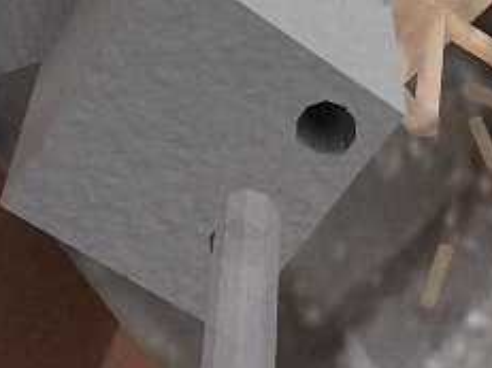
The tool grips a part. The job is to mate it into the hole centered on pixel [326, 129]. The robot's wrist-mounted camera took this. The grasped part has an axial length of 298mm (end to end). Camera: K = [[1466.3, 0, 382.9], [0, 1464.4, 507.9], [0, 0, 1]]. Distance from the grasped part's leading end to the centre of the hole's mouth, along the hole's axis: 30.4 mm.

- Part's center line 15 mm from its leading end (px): (243, 289)
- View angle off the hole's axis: 26°
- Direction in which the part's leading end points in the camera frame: [-0.04, -0.65, 0.76]
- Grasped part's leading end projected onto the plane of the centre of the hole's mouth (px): (253, 97)
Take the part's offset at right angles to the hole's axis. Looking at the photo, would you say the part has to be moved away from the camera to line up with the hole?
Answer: Yes
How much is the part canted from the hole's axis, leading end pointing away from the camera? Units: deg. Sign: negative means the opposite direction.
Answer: 0
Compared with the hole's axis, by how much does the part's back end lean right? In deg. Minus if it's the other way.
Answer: -1
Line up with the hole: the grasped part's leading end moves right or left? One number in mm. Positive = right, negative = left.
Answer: +9.3
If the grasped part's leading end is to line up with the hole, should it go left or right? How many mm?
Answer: 9.3 mm right
